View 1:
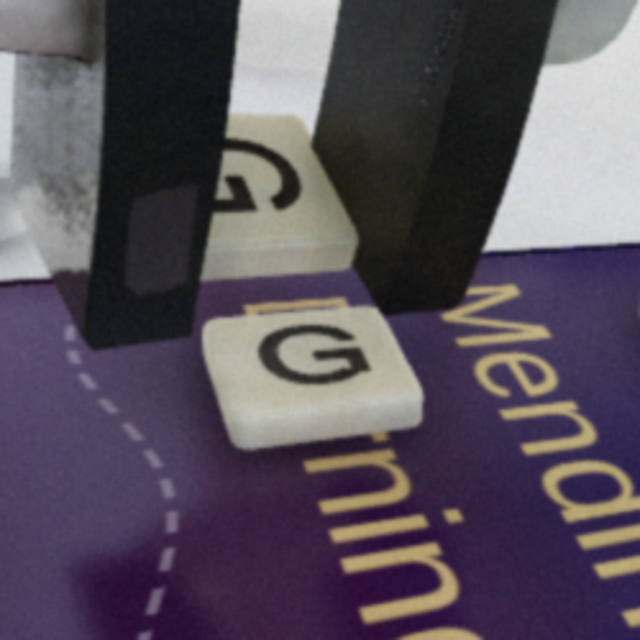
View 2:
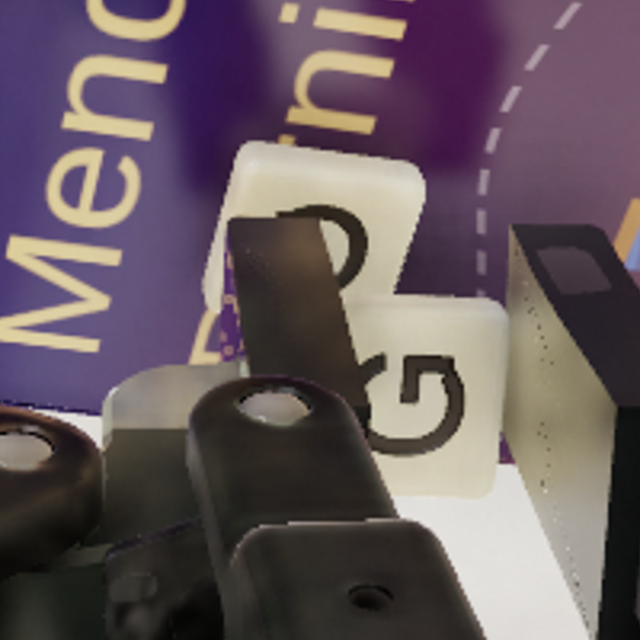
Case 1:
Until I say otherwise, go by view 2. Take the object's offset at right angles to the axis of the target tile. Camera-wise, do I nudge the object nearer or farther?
nearer

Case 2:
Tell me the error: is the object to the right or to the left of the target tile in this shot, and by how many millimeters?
To the right, 3.9 millimeters

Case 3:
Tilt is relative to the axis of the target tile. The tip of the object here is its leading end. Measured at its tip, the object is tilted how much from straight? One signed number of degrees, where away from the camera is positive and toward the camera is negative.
+18.5°

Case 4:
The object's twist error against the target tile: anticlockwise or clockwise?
The twist error is anticlockwise.

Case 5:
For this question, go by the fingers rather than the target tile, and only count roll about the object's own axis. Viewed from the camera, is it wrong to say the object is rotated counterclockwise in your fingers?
Yes

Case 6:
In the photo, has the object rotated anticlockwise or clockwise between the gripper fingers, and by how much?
It has rotated 1.7° clockwise between the fingers.
